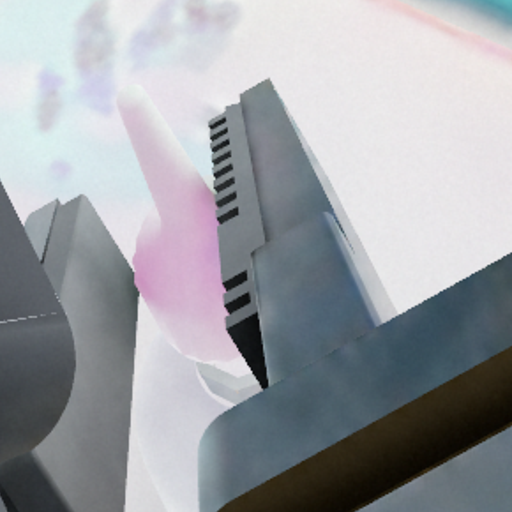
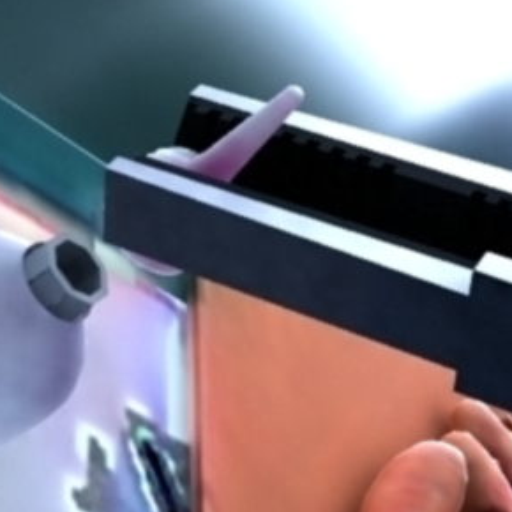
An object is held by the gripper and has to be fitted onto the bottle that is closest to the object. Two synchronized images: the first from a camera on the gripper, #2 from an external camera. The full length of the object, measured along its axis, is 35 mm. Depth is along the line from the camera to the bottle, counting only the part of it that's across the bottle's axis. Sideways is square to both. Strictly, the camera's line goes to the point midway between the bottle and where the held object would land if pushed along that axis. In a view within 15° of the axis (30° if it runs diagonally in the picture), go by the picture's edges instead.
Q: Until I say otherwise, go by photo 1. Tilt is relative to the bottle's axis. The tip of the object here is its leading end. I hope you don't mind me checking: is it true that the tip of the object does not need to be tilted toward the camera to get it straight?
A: Yes
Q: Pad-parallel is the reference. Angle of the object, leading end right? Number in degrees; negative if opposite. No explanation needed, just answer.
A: -7
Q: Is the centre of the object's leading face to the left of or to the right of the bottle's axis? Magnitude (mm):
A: 0.9 mm right
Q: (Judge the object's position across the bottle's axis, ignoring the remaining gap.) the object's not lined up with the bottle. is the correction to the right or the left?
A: to the left
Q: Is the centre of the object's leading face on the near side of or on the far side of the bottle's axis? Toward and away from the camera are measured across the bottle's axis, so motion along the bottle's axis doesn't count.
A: near side
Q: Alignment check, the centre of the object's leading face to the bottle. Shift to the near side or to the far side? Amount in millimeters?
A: 1.6 mm to the far side
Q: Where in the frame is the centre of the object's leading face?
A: [230, 294]
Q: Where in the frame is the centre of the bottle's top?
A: [242, 335]
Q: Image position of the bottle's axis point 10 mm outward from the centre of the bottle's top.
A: [223, 299]
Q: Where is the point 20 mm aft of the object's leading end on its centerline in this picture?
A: [174, 189]
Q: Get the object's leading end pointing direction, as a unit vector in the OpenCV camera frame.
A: [0.28, 0.65, 0.70]
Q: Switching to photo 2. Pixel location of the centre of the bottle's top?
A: [78, 267]
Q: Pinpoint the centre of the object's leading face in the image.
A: [146, 231]
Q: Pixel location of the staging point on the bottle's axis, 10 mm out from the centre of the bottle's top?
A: [123, 236]
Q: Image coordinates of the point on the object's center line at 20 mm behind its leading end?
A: [230, 153]
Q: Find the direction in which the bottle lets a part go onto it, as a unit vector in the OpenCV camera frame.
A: [-0.75, 0.47, 0.47]
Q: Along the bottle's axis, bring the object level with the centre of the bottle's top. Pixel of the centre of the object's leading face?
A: [87, 273]
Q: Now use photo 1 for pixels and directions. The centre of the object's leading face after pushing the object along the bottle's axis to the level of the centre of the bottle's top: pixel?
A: [255, 343]
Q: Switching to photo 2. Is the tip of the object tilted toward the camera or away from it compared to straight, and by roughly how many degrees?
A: Away from the camera, 2°
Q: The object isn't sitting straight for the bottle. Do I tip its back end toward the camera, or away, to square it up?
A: Away
